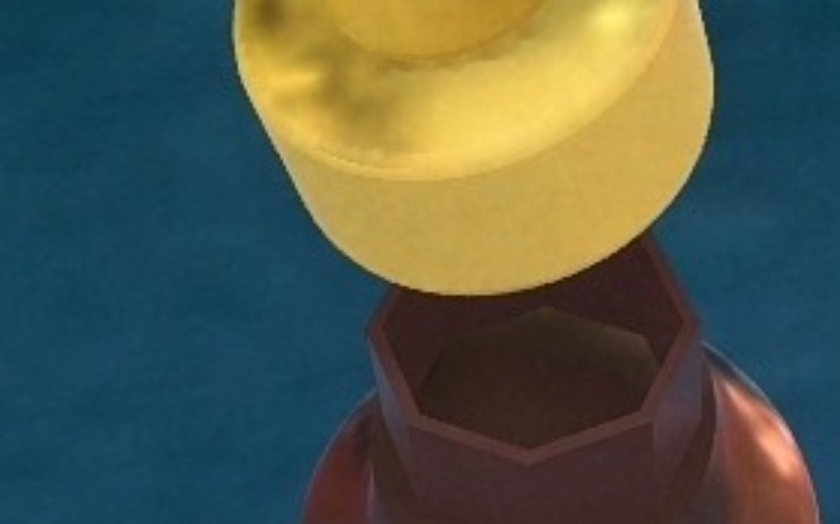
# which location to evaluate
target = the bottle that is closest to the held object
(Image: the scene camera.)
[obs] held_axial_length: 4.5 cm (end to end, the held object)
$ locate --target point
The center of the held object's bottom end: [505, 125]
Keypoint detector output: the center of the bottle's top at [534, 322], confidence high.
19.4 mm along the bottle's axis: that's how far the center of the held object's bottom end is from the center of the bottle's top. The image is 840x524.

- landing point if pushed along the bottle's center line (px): [523, 273]
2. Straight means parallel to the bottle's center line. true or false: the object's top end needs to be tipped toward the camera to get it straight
false
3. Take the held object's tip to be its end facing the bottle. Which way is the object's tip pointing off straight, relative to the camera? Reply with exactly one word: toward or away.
away
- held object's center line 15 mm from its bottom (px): [459, 3]
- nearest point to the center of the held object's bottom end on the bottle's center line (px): [517, 177]
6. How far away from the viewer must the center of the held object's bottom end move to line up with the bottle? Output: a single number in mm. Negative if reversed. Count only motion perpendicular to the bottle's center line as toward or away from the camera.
-6
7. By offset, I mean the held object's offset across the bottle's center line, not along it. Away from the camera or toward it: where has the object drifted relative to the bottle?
Away from it
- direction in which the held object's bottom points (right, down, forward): [0.20, 0.44, 0.87]
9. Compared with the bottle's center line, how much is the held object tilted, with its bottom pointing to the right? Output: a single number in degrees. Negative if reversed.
9
